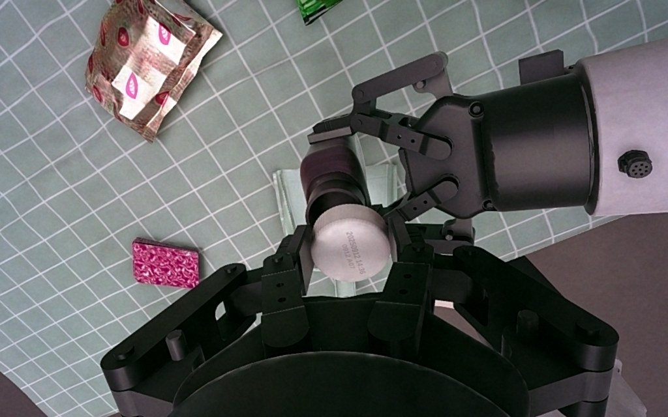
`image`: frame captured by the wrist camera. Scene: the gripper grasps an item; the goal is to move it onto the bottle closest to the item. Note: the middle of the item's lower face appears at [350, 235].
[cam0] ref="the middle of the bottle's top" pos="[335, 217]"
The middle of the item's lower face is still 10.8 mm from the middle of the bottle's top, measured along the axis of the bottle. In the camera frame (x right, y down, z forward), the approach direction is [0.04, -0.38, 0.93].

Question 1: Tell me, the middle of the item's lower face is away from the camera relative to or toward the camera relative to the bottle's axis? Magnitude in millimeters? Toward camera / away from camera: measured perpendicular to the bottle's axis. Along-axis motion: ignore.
5.7 mm away
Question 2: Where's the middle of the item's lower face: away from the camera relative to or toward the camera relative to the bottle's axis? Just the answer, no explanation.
away
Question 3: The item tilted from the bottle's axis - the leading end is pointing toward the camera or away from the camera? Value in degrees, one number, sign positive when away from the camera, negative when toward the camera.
-11
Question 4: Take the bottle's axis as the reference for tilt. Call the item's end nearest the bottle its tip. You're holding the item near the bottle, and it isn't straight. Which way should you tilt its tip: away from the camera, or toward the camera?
away
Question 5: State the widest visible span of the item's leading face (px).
76
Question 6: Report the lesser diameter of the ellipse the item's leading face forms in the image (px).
60
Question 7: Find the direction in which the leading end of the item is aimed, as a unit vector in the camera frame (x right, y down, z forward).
[0.02, -0.54, 0.84]
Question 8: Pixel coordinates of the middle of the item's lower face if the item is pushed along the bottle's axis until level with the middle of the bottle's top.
[350, 227]
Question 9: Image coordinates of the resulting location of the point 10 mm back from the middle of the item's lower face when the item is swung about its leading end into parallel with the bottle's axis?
[350, 244]
